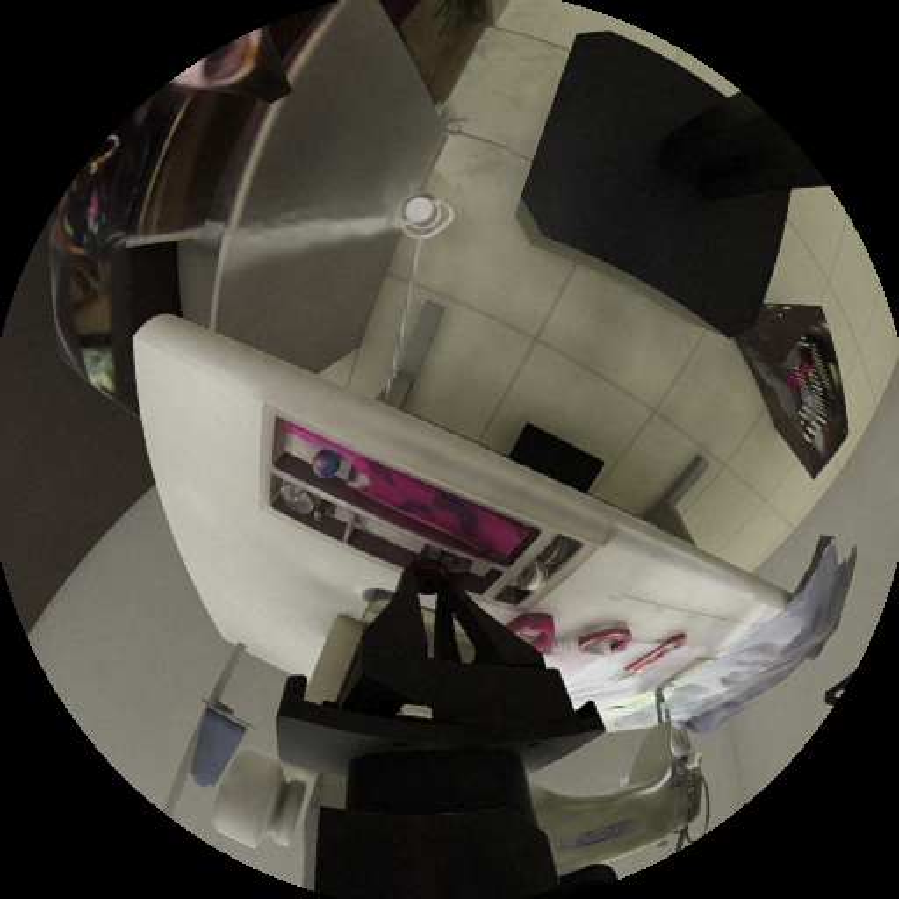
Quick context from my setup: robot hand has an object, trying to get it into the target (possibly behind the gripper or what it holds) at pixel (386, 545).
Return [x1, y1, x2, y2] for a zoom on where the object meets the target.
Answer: [300, 420, 570, 690]
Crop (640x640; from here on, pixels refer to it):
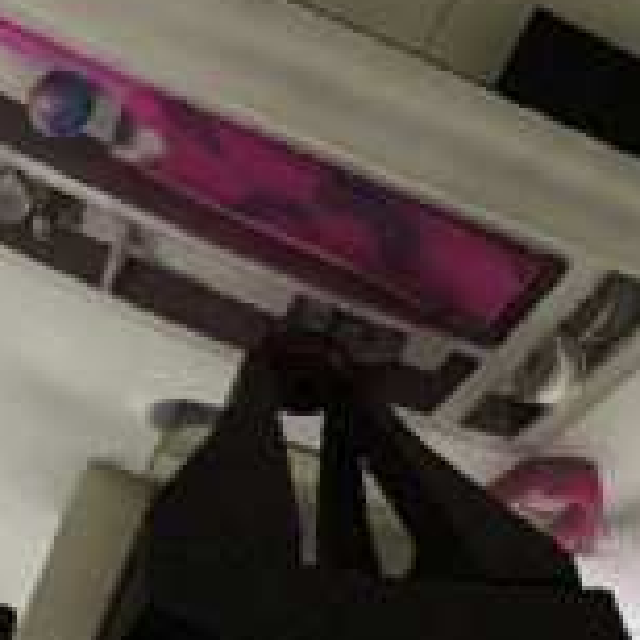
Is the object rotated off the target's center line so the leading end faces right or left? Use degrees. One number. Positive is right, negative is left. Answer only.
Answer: -7.9
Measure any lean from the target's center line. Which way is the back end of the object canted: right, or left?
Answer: It's canted right.
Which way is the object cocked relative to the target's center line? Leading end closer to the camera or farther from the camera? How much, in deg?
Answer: farther, 10.5 deg
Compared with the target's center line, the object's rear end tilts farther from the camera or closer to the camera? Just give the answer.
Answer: closer
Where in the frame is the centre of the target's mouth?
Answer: [203, 296]
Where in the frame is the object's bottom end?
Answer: [302, 359]
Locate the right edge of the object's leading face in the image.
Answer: [346, 366]
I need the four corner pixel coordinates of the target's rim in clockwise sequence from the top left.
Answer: [128, 220], [311, 297], [270, 361], [106, 293]
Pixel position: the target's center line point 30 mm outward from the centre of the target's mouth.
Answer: [165, 399]
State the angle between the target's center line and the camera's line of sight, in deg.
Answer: 52.0 deg
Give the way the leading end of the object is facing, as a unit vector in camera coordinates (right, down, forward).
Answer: [-0.05, -0.40, 0.92]
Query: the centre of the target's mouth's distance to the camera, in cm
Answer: 18.1 cm
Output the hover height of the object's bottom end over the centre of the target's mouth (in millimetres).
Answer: 9.7 mm
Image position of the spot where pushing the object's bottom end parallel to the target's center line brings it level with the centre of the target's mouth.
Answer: [309, 326]
